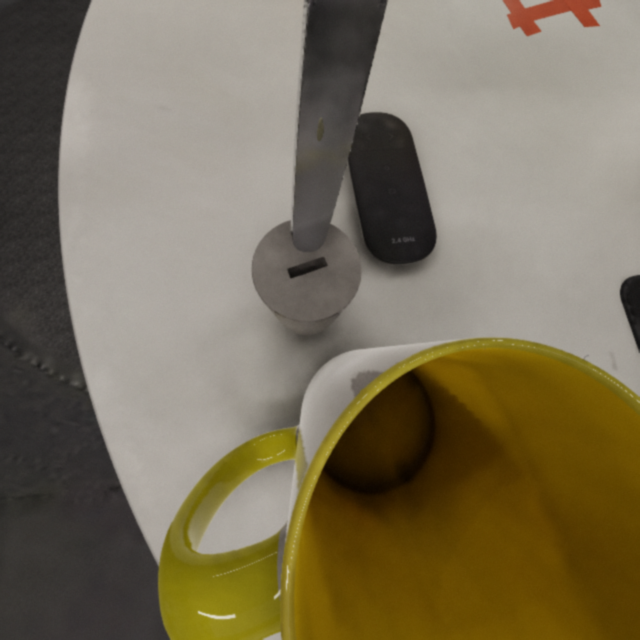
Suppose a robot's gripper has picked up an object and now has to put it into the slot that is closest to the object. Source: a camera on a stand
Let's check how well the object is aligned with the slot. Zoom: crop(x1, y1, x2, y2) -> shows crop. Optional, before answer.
crop(130, 50, 460, 380)
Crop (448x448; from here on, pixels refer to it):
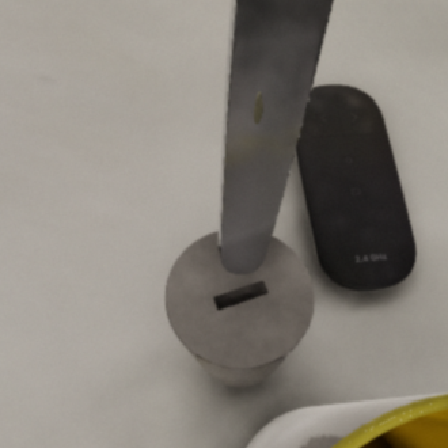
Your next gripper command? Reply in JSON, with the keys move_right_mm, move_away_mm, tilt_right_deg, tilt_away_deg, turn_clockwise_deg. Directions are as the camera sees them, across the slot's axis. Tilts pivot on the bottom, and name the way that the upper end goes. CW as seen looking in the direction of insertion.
{"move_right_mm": 0.5, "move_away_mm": -5.5, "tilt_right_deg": -7, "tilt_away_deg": -29, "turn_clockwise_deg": -9}
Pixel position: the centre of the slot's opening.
(241, 295)
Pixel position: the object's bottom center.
(239, 270)
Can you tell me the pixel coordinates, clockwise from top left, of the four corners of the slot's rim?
(212, 297), (263, 280), (268, 293), (218, 310)
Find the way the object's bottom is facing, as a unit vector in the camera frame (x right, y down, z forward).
[-0.18, 0.61, 0.77]
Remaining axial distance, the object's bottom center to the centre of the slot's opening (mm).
3.7 mm
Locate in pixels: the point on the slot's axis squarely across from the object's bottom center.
(241, 289)
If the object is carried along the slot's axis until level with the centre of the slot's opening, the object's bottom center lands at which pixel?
(239, 277)
